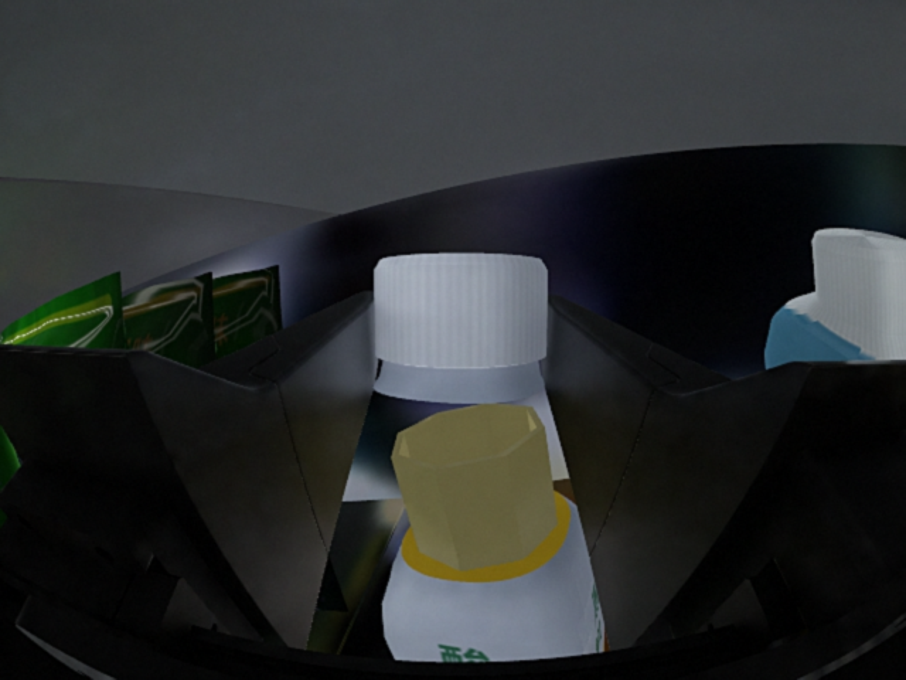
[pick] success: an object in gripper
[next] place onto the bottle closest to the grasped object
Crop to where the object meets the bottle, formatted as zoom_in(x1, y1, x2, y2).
zoom_in(220, 170, 560, 510)
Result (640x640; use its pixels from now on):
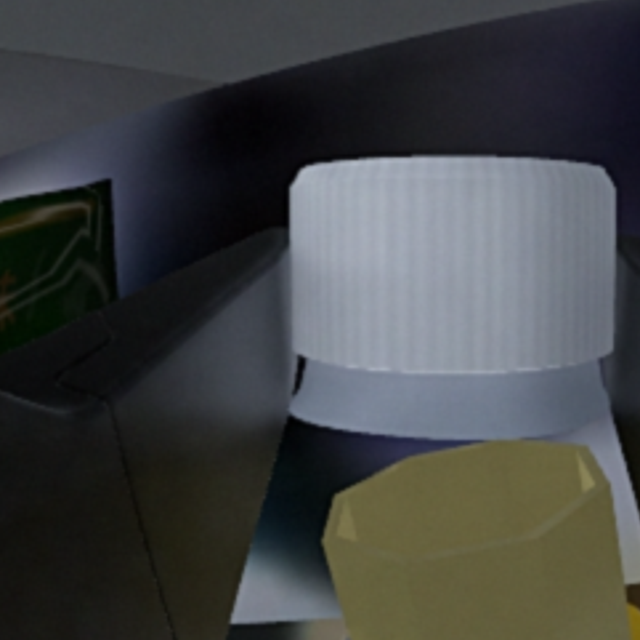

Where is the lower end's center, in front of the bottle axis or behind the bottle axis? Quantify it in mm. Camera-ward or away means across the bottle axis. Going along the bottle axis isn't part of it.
Behind, 11.6 mm

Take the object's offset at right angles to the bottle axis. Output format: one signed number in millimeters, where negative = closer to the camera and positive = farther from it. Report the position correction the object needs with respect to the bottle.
-11.6

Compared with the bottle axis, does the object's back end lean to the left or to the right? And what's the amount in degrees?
Right, 12 degrees

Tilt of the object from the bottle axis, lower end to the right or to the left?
Left

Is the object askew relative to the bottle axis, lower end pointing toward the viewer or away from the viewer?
Toward

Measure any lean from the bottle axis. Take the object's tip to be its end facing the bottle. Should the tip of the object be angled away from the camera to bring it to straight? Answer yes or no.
yes

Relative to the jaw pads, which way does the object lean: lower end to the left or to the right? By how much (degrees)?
Right, 1 degree
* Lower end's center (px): [452, 400]
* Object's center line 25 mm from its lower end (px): [452, 182]
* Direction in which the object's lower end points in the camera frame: [0.00, 0.99, 0.11]
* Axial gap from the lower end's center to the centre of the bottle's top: 6.7 mm
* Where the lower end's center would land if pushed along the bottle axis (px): [463, 453]
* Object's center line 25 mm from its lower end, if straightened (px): [408, 186]
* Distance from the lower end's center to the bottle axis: 11.7 mm
